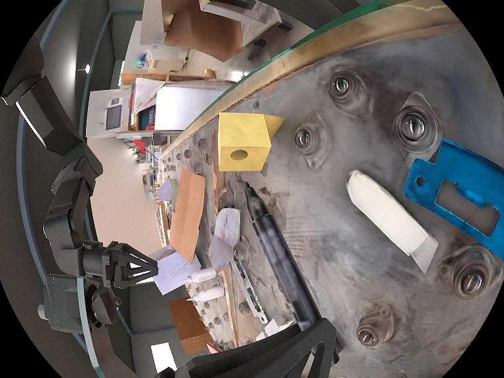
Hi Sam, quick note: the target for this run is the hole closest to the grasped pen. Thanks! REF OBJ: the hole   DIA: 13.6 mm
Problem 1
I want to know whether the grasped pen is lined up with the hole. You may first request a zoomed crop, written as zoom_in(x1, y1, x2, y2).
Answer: zoom_in(170, 130, 320, 280)
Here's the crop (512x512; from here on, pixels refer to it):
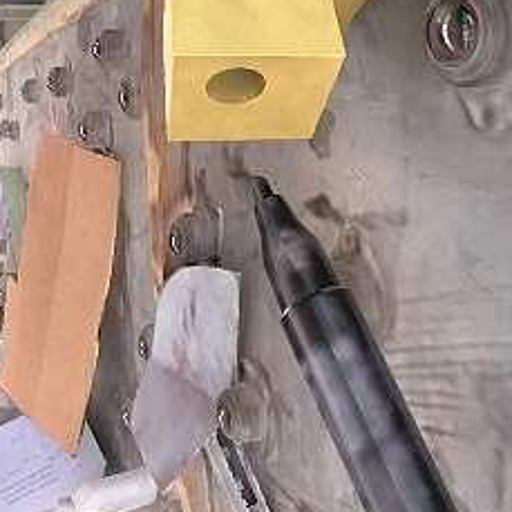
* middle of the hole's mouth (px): (235, 86)
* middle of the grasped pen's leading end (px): (256, 177)
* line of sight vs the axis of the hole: 54°
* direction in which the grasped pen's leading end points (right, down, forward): [-0.39, -0.82, 0.42]
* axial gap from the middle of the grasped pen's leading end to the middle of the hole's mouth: 22.9 mm
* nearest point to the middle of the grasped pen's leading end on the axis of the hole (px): (246, 175)
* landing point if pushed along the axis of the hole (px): (244, 89)
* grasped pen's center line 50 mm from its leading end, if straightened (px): (288, 419)
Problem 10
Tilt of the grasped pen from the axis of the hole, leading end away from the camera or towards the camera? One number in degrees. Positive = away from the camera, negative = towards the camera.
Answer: 1
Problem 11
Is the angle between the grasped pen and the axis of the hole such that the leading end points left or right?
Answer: left
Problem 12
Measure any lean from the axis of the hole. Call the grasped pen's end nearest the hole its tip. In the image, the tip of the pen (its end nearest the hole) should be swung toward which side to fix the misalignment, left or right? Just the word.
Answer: right
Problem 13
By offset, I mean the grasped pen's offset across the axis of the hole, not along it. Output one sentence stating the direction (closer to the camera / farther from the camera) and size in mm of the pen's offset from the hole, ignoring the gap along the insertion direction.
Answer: The pen is 1.4 mm farther from the camera.
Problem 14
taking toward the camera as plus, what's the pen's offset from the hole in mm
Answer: -1.4 mm
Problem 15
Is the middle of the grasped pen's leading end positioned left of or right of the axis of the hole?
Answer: right
